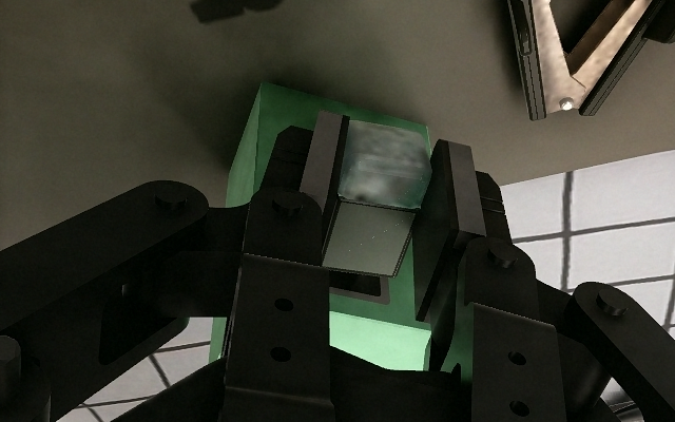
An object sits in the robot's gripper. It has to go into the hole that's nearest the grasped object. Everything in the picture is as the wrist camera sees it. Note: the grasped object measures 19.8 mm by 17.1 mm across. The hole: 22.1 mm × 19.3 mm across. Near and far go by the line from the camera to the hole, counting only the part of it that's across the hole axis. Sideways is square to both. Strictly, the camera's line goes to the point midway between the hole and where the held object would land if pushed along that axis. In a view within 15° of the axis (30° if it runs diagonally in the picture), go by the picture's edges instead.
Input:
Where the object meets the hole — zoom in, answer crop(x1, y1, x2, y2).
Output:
crop(220, 90, 480, 350)
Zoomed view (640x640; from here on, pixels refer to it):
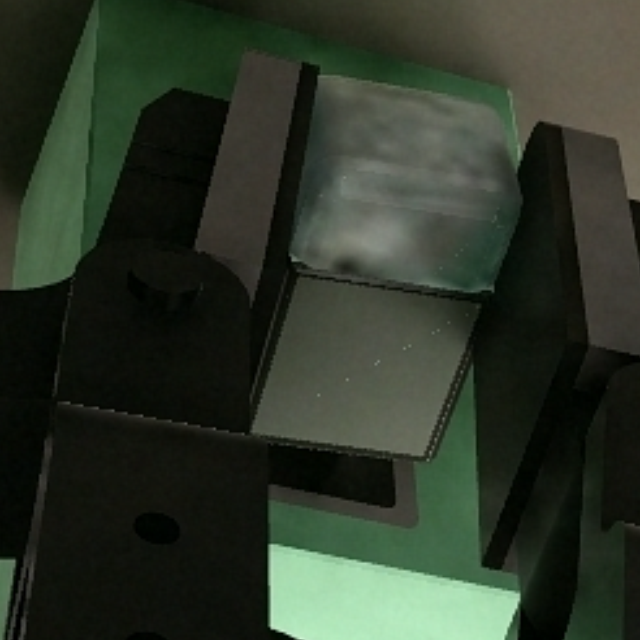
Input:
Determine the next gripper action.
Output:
Swing the object's rear end 9 deg to the right and 4 deg toward the viewer, pivoting on its leading end. Shift the object 2.6 mm to the left and 1.5 mm away from the viewer. Then push it straight in.
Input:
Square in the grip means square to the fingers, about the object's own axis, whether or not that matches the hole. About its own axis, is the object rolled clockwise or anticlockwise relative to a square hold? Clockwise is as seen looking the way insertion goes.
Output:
Anticlockwise
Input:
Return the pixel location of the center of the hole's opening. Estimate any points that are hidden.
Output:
(289, 412)
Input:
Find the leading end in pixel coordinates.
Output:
(327, 396)
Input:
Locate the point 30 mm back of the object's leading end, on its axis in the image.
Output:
(410, 149)
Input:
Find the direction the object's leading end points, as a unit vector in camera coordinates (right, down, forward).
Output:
[-0.23, 0.76, 0.61]
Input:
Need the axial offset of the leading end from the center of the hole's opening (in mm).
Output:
6.0 mm
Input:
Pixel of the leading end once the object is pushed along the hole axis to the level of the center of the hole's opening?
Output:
(306, 434)
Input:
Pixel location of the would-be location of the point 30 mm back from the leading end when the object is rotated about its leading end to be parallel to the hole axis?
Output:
(449, 182)
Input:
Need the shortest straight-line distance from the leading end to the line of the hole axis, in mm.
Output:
3.0 mm
